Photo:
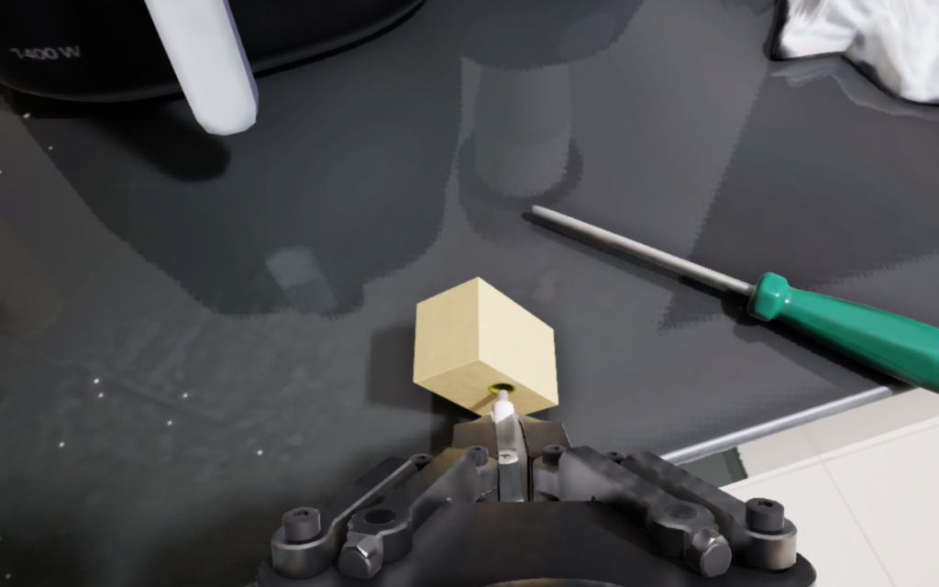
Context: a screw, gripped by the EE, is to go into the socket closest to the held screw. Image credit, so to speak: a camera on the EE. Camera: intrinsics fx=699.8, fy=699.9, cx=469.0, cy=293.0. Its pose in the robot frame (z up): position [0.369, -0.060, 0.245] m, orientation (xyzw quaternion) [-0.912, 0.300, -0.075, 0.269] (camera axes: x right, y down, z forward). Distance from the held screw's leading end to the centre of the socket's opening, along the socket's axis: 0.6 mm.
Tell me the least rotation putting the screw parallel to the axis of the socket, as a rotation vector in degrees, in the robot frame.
[3, -2, -1]

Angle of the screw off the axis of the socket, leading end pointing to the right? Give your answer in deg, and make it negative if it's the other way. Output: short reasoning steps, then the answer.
Leading end at (502, 391)
20 mm back along its center line: (504, 447)
If it were straight, that would be at (503, 448)
The difference has a component of 1.0 px to the right
At about 3.13 px/mm, that's 1.0 / 3.13 = 0.3 mm
Its tail end leans asin(0.3 / 20) = 1° that way, so its leading end points to the left
Answer: -1

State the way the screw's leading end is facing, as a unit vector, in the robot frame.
[0.58, 0.81, -0.06]

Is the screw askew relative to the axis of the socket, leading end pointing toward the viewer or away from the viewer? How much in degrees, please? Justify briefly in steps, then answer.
If it were straight, the screw would be seen about 66° from end-on
It's seen about 62° from end-on
Its tail end leans 66 - 62 = 4° toward the viewer, so its leading end points away from the viewer
Answer: 4° away

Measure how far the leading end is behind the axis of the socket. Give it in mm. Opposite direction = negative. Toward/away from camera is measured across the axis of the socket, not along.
0.7
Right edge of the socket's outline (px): (514, 388)
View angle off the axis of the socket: 65°
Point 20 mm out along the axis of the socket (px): (503, 446)
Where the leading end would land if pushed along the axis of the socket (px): (501, 389)
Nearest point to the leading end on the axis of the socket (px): (502, 390)
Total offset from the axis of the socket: 0.7 mm
